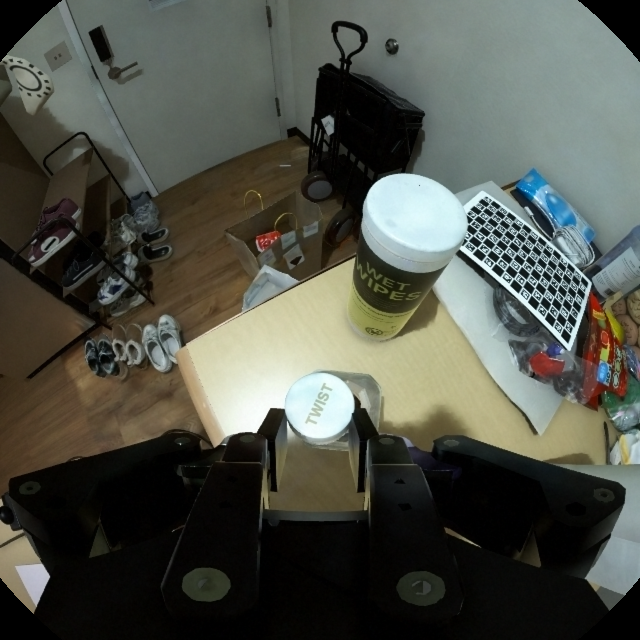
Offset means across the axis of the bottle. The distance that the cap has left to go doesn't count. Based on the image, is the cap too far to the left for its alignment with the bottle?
Yes
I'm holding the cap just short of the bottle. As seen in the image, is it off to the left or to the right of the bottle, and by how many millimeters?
To the left, 14 mm
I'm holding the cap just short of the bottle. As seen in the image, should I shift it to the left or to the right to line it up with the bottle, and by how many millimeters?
To the right, 14 mm
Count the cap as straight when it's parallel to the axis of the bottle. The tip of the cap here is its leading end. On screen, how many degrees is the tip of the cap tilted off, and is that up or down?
7°, down
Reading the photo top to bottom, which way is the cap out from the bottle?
Toward the bottom
